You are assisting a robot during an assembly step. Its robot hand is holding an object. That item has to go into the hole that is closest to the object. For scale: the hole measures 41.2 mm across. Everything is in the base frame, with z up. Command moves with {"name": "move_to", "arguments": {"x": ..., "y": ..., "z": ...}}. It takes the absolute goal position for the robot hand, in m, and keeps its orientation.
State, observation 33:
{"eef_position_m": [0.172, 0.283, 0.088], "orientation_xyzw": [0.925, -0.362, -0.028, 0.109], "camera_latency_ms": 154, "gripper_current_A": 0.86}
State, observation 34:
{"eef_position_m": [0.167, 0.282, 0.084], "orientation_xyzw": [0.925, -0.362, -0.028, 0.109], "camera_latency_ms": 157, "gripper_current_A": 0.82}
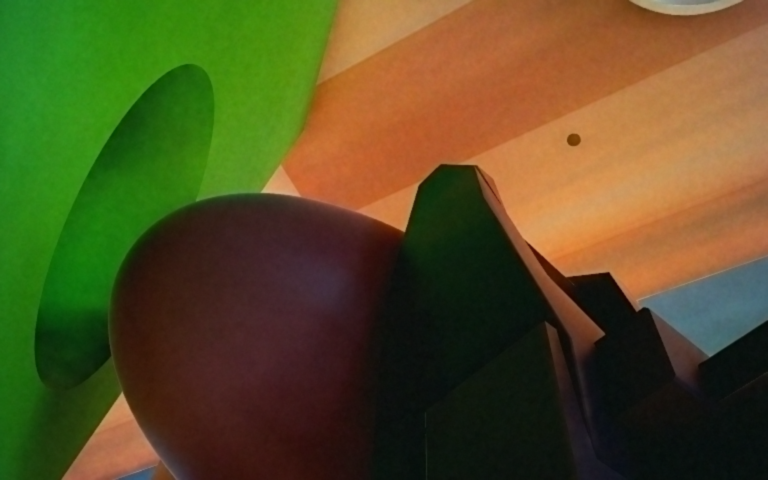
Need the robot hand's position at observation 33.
[0.172, 0.283, 0.088]
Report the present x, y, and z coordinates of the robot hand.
[0.167, 0.282, 0.084]
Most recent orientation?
[0.925, -0.362, -0.028, 0.109]
